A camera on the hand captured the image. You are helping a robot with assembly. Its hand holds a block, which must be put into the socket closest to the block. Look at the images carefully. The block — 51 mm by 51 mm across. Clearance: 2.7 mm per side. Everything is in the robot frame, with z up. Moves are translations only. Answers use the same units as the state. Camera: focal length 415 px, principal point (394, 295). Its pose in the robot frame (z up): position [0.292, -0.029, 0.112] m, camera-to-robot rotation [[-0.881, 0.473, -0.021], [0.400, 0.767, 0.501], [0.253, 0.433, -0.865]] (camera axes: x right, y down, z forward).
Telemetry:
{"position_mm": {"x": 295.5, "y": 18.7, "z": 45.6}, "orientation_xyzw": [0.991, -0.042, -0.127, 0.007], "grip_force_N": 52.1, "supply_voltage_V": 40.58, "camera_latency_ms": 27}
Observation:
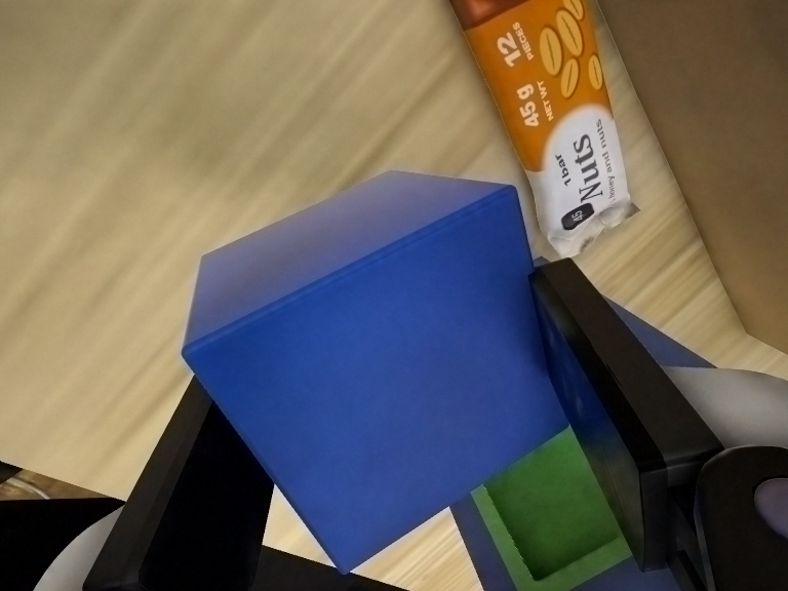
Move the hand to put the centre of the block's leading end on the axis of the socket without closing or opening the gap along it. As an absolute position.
{"x": 259.5, "y": 18.7, "z": 45.1}
